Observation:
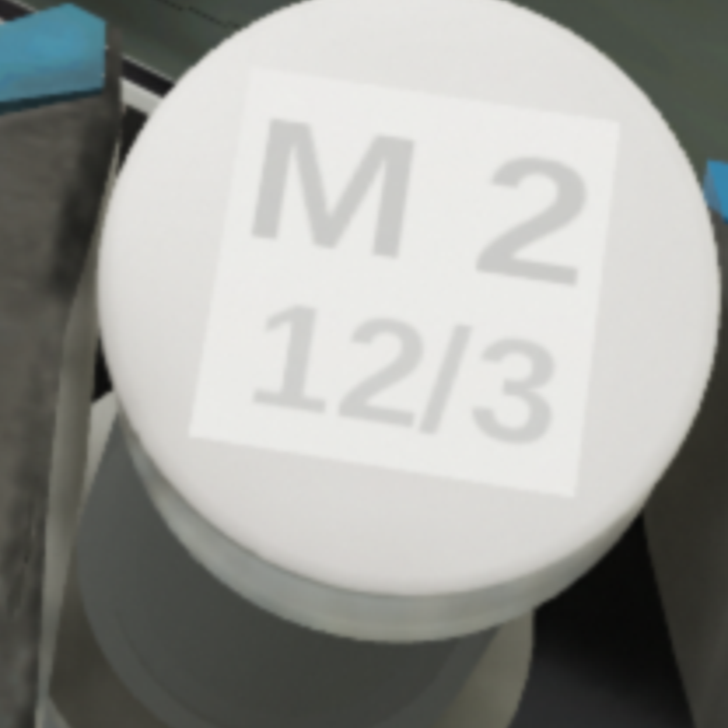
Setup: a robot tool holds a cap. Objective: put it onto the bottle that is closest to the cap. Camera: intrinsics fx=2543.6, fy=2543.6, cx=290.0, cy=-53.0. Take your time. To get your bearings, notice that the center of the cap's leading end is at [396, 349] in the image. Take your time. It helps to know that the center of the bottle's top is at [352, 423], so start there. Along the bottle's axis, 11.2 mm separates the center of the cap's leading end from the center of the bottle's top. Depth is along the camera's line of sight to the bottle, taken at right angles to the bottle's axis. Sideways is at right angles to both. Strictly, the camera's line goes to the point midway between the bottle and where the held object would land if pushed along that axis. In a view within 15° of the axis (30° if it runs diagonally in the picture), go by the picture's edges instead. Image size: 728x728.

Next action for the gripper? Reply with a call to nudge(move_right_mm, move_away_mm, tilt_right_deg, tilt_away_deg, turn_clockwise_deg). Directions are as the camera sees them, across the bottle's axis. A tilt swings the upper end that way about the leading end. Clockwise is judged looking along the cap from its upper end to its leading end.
nudge(-0.6, -0.1, 3, 26, 0)
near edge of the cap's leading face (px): [278, 614]
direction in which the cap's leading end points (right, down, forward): [0.01, 0.32, 0.95]
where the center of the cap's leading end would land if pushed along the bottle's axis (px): [360, 425]
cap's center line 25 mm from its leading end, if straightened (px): [490, 151]
